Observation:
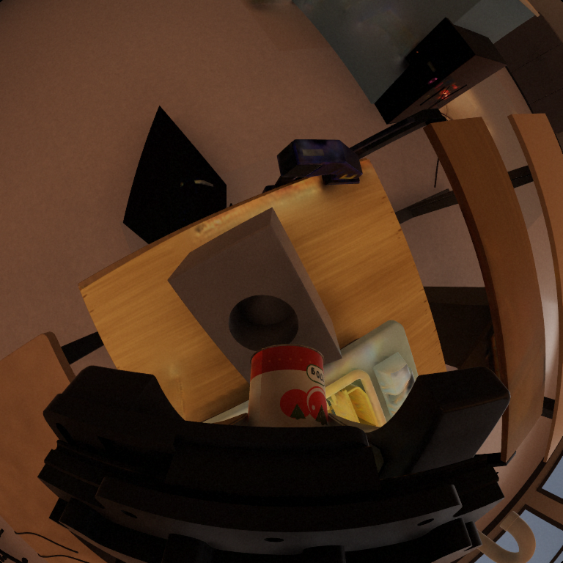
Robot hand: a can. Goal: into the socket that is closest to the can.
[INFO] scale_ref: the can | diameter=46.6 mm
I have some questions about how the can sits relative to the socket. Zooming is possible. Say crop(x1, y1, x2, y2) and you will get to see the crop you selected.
crop(170, 270, 380, 480)
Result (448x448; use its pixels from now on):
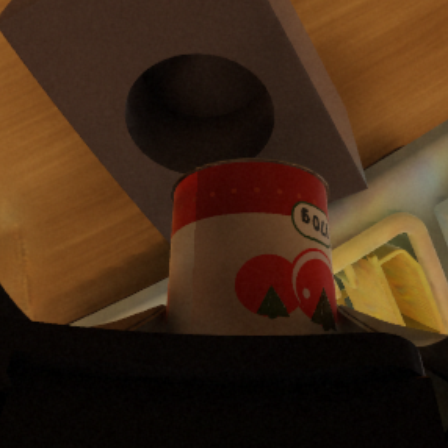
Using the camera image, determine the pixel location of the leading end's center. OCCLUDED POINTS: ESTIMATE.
(250, 198)
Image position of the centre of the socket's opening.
(199, 119)
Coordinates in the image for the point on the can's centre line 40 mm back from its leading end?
(251, 329)
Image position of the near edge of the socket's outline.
(198, 53)
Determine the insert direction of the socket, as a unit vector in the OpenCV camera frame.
[-0.01, -0.44, 0.90]
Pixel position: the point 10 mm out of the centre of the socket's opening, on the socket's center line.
(197, 138)
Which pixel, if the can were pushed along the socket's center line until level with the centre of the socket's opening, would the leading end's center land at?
(248, 145)
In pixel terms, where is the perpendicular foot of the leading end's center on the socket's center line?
(195, 170)
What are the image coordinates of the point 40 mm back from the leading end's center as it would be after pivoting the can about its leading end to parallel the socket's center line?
(254, 307)
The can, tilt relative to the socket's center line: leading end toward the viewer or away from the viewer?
Toward
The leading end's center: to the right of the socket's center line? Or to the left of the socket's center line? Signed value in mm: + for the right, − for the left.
16.0
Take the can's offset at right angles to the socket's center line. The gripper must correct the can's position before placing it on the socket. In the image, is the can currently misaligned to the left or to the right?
To the right
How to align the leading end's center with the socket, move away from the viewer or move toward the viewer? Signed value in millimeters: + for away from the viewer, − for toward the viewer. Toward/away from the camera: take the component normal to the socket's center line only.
-10.4
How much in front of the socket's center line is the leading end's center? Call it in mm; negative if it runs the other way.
-10.4
